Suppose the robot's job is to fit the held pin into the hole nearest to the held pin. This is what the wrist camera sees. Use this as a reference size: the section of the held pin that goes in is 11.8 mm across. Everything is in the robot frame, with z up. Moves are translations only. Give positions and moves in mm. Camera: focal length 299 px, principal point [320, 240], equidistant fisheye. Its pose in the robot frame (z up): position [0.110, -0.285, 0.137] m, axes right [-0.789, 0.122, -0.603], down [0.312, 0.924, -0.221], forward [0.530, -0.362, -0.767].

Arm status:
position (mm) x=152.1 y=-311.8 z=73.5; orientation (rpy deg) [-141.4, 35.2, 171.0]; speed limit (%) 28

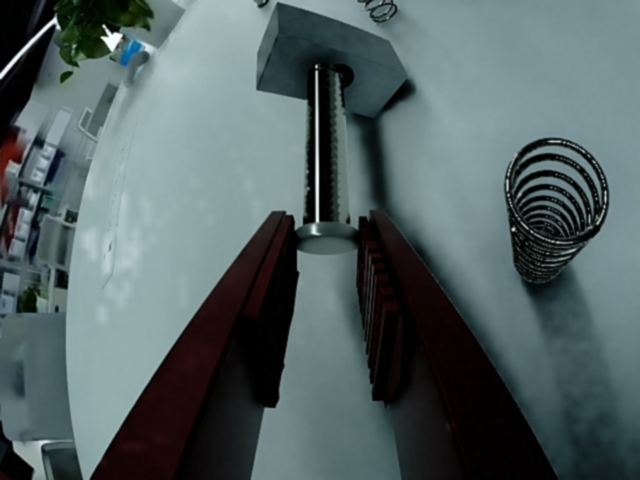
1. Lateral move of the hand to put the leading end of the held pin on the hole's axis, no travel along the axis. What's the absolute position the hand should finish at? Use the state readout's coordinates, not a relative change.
x=150.4 y=-311.8 z=68.2
